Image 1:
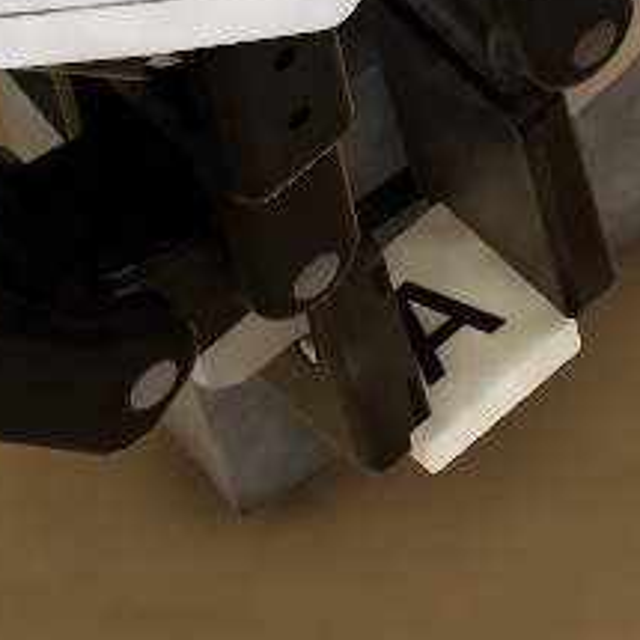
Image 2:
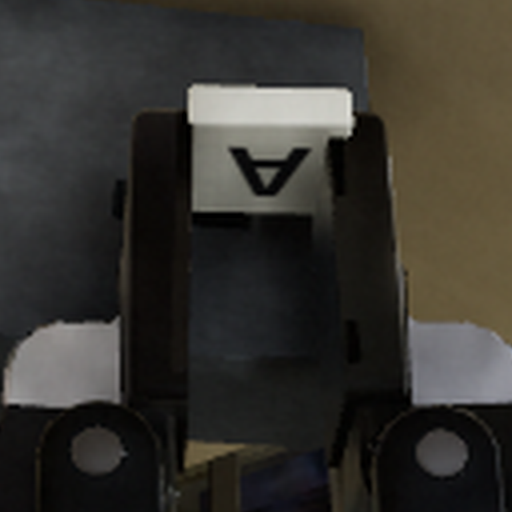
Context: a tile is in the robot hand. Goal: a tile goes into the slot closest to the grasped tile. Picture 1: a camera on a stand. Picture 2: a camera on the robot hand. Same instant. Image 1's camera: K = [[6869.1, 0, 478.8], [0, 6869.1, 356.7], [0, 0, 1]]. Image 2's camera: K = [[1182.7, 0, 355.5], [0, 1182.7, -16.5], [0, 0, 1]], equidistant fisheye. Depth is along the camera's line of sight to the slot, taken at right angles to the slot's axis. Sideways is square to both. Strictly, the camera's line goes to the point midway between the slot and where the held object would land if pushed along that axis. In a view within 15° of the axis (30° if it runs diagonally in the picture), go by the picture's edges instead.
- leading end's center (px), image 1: [370, 275]
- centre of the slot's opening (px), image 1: [408, 186]
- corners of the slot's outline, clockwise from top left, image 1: [318, 227], [487, 110], [497, 145], [329, 261]
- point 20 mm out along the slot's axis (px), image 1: [532, 328]
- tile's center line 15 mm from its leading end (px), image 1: [478, 373]
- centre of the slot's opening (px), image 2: [187, 204]
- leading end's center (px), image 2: [262, 196]
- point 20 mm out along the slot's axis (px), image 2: [206, 112]
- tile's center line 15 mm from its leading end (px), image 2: [269, 124]
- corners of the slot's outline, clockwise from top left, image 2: [114, 177], [260, 191], [260, 231], [111, 218]
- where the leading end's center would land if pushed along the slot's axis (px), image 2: [253, 226]
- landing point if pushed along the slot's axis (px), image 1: [327, 225]
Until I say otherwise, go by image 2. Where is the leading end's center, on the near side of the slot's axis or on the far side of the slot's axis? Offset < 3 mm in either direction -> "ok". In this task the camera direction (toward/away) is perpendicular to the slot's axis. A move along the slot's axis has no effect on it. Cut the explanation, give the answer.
ok
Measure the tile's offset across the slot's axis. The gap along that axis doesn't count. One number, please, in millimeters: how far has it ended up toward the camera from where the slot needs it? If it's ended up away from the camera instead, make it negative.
+1 mm
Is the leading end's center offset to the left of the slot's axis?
no
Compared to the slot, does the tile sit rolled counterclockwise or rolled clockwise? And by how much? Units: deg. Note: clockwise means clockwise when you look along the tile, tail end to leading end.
clockwise, 0.2°
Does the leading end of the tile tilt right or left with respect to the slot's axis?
right
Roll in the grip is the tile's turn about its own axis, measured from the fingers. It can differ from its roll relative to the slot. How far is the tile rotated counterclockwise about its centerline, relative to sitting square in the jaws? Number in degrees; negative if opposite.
-0.3
